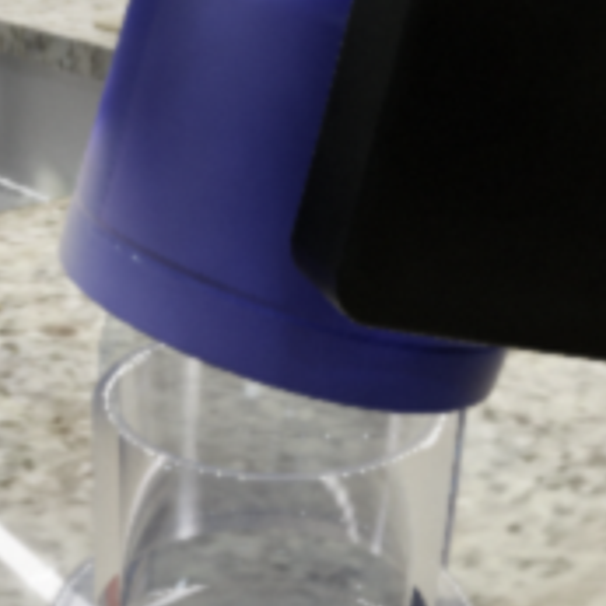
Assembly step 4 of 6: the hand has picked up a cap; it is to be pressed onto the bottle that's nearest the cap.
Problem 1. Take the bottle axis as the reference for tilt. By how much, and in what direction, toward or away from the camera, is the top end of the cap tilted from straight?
6° away from the camera
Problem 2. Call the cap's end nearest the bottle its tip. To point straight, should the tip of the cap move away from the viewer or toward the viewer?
away
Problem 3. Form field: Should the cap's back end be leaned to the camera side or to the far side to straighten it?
The back end should be leaned 6° to the camera side.
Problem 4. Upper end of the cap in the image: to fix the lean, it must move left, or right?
left
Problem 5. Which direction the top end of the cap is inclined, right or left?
It is inclined to the right.
